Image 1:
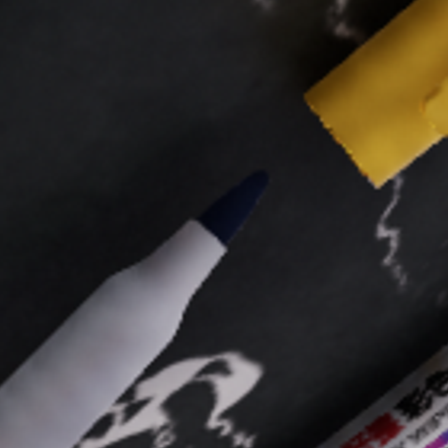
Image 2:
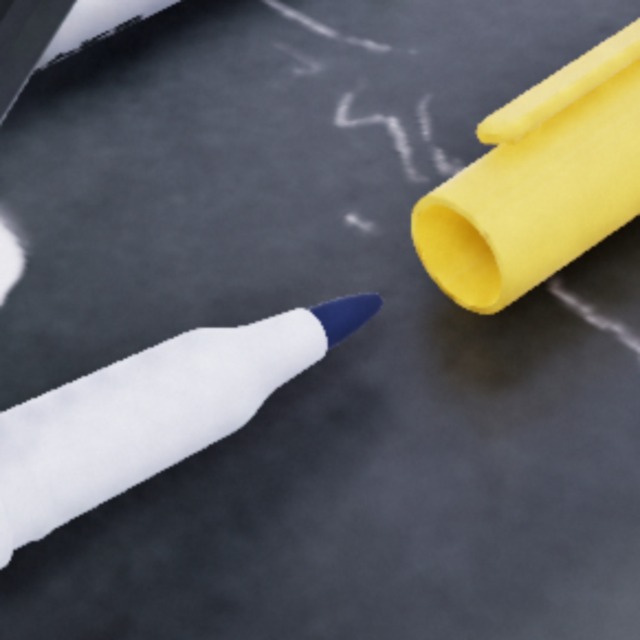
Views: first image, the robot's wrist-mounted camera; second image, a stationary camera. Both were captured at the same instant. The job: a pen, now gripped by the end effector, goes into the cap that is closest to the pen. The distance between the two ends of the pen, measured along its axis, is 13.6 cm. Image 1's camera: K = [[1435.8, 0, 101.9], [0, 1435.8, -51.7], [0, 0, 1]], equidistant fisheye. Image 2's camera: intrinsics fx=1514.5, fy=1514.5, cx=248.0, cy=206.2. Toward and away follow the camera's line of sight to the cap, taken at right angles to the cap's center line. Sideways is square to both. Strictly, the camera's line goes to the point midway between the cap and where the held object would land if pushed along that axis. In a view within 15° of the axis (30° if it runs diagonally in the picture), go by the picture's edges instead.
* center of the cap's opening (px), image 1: (339, 142)
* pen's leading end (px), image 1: (266, 171)
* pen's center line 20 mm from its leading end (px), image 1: (115, 335)
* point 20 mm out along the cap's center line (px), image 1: (166, 278)
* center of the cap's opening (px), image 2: (457, 256)
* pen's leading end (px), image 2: (380, 299)
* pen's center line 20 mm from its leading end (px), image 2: (179, 396)
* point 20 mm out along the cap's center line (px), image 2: (266, 388)
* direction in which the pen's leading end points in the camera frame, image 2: [0.77, -0.32, 0.56]
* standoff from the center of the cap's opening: 6.8 mm
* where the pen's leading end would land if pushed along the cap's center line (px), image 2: (441, 257)
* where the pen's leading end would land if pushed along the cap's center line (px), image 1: (325, 124)
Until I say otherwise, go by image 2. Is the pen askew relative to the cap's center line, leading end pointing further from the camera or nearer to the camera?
further
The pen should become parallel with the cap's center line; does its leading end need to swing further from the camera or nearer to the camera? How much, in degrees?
nearer, 9°
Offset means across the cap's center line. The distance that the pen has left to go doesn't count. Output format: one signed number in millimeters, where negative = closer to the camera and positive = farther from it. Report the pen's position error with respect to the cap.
2.1
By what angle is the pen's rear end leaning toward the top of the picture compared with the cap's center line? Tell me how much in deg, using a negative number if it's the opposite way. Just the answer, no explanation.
7
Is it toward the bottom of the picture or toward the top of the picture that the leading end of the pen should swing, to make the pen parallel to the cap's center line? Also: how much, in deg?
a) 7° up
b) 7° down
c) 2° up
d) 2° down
a
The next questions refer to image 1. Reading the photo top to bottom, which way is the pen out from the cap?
Toward the top
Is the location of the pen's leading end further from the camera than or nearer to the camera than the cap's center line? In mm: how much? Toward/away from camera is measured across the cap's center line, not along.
nearer, 0.8 mm
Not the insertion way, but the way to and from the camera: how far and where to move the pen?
0.8 mm farther from the camera
